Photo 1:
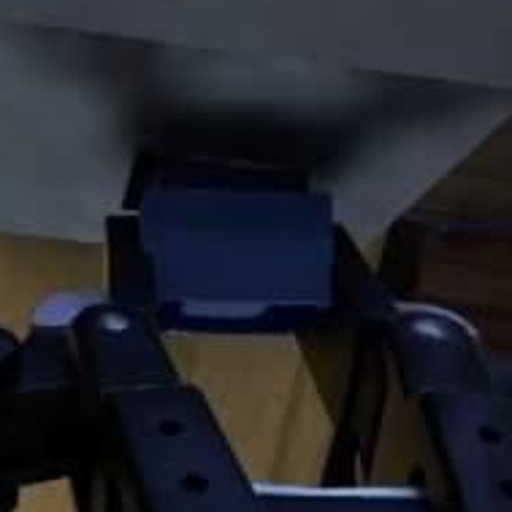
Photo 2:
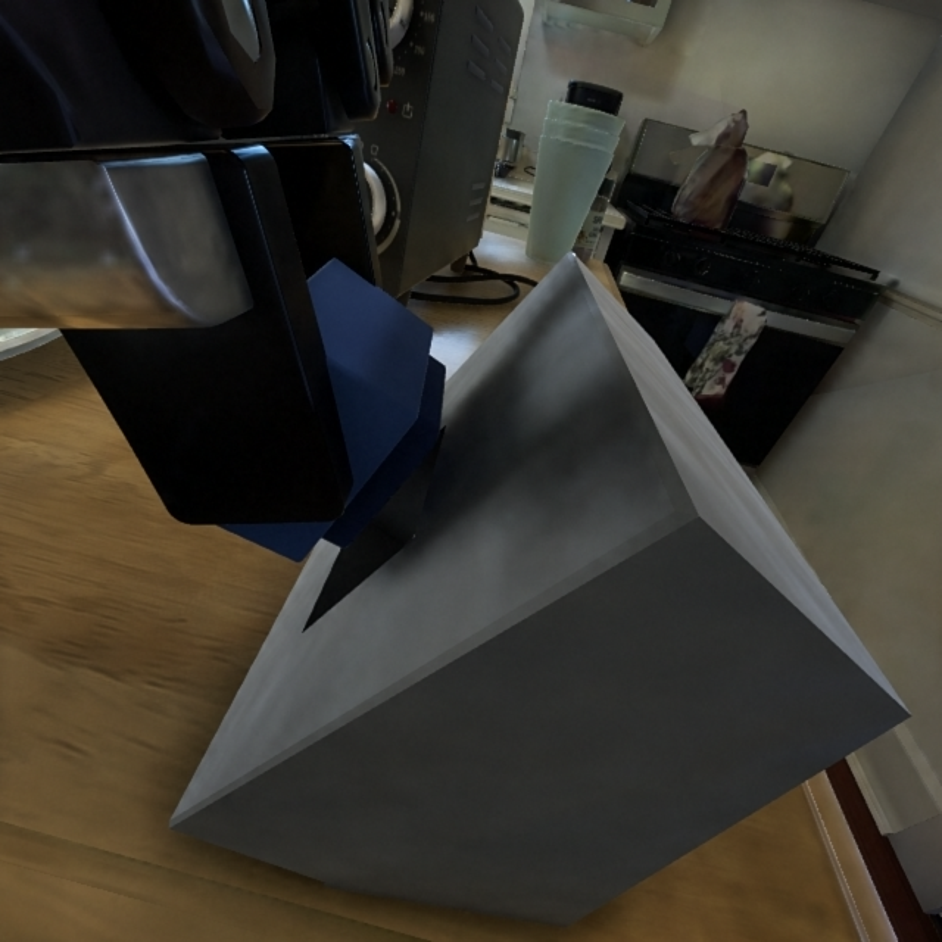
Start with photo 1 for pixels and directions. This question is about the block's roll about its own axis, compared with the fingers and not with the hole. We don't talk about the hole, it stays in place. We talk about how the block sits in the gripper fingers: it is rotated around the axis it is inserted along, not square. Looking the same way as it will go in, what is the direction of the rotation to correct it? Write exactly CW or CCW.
CW
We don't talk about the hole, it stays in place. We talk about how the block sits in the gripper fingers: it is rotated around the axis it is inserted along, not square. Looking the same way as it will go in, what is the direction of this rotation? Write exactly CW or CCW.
CCW
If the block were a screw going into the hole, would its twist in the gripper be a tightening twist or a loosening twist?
It would be a loosening twist of 2 degrees.
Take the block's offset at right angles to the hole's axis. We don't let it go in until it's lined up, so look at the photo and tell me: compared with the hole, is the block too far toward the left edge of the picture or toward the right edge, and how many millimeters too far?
Toward the right edge, 2.9 mm
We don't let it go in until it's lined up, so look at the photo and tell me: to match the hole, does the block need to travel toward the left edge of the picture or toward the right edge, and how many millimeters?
Toward the left edge, 2.9 mm
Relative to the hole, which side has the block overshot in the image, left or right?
Right
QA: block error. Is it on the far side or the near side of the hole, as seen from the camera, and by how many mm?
Near side, 15.0 mm
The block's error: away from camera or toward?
Toward the camera.
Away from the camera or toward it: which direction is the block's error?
Toward the camera.
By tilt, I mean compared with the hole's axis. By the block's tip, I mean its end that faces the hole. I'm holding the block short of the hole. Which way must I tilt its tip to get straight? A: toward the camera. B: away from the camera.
B
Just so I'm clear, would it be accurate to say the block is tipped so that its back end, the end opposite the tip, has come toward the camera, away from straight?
No
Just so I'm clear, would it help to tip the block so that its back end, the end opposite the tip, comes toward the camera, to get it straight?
Yes
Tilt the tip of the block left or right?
Right
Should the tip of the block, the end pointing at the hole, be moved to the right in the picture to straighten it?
Yes
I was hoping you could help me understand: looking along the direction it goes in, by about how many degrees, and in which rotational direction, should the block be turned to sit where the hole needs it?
3° clockwise
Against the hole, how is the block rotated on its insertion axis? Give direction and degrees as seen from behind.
Anticlockwise 3°
